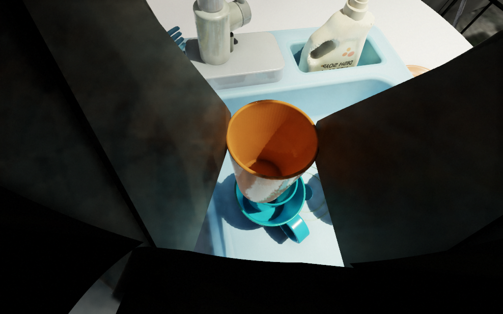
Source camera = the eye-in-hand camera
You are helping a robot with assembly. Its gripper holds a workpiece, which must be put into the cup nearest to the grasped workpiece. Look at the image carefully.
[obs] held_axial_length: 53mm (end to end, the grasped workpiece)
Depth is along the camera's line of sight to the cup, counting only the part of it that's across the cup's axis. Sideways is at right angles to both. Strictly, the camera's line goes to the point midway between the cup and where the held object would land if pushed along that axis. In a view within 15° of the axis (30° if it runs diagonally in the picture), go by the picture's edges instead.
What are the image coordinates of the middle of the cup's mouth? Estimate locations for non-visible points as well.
[271, 178]

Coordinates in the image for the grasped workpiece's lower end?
[260, 180]

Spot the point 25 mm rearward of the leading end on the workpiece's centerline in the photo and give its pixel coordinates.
[265, 163]

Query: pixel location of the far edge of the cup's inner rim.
[281, 158]

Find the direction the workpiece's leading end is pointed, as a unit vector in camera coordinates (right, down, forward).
[-0.07, 0.47, 0.88]

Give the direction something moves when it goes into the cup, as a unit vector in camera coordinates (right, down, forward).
[-0.08, 0.40, 0.91]

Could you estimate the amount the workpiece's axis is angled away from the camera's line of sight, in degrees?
22.6

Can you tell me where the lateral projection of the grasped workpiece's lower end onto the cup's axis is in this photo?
[277, 167]

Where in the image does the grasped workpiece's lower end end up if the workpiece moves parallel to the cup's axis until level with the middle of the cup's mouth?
[256, 190]

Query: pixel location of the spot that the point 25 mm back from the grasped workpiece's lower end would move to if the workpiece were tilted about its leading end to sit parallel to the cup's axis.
[266, 166]

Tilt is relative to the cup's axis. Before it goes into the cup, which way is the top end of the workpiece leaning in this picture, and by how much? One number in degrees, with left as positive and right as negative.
2.6°

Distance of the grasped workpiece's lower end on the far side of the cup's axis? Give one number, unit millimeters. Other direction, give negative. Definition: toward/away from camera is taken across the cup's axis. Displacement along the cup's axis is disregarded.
-13.4

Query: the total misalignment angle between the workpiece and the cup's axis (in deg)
4.0
